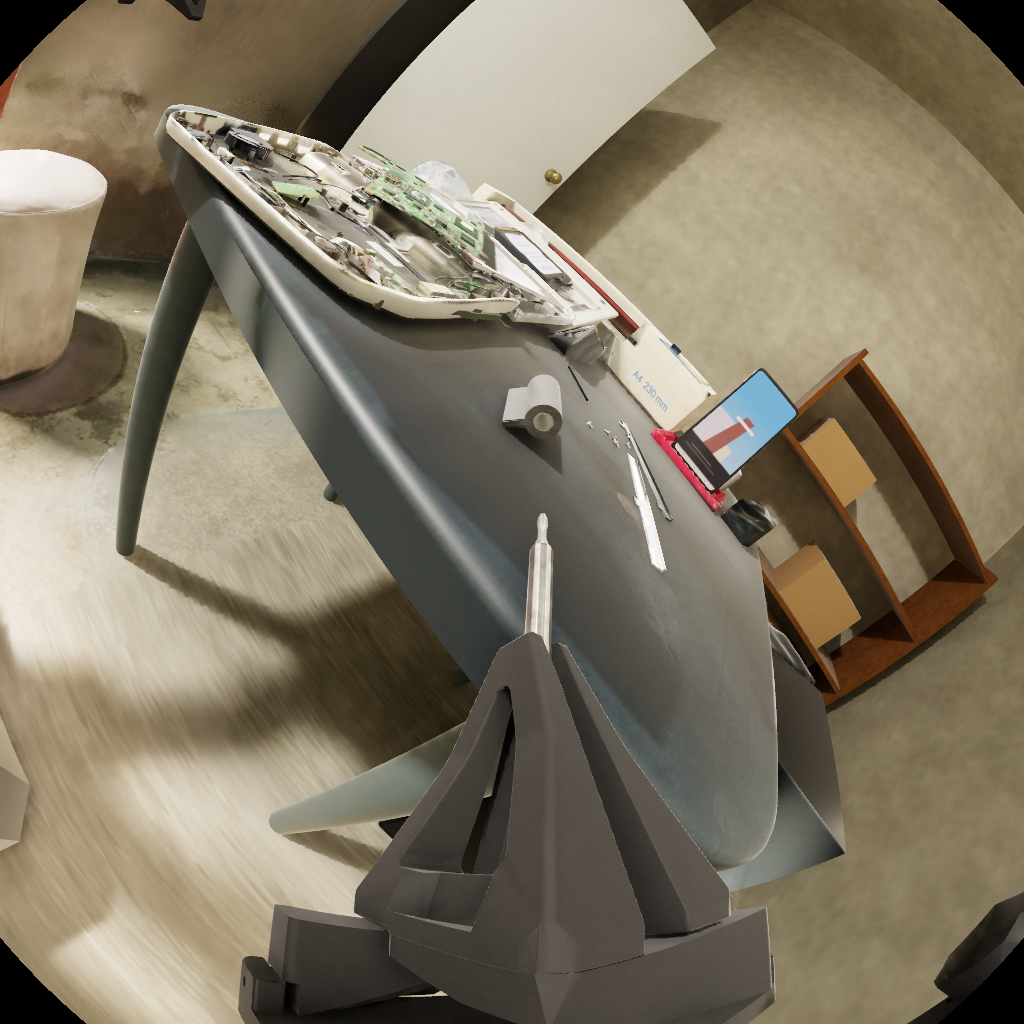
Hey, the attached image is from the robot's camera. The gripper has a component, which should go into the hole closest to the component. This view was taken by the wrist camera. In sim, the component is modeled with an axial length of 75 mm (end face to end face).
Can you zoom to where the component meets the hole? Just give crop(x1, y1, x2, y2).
crop(380, 370, 680, 670)
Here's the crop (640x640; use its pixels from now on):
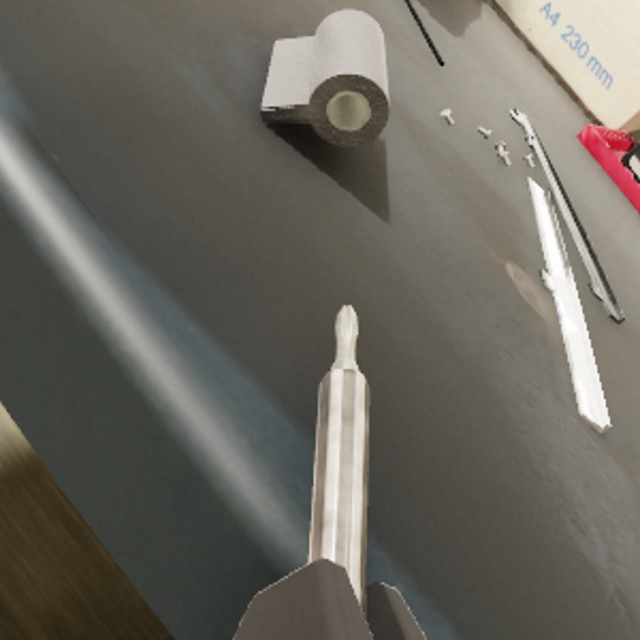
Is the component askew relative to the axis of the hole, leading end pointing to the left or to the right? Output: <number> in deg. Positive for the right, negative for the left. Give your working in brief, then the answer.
Leading end at (347, 307)
30 mm back along its center line: (341, 476)
If it were straight, that would be at (344, 444)
The difference has a component of 2.3 px to the left
At about 7.73 px/mm, that's 2.3 / 7.73 = 0.3 mm
Its tail end leans asin(0.3 / 30) = 1° that way, so its leading end points to the right
=> 1
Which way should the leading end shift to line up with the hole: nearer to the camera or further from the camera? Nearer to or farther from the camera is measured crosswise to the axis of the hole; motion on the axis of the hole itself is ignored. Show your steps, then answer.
Leading end at (347, 307), hole at (348, 111)
Gap along the axis ≈ 87.2 mm
Pushed straight in, it lands at (350, 85)
Its miss has a component of 25.6 px nearer to the camera
Scale that way ≈ 3.99 px/mm
Offset = 25.6 / 3.99 = 6.4 mm
=> Further
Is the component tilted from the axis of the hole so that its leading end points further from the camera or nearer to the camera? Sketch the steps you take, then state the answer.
If it were straight, the component would be seen about 35° from end-on
It's seen about 48° from end-on
Its tail end leans 48 - 35 = 13° further from the camera, so its leading end points nearer to the camera
=> Nearer
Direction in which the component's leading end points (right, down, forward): [0.07, -0.74, 0.67]
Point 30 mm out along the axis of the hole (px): (347, 170)
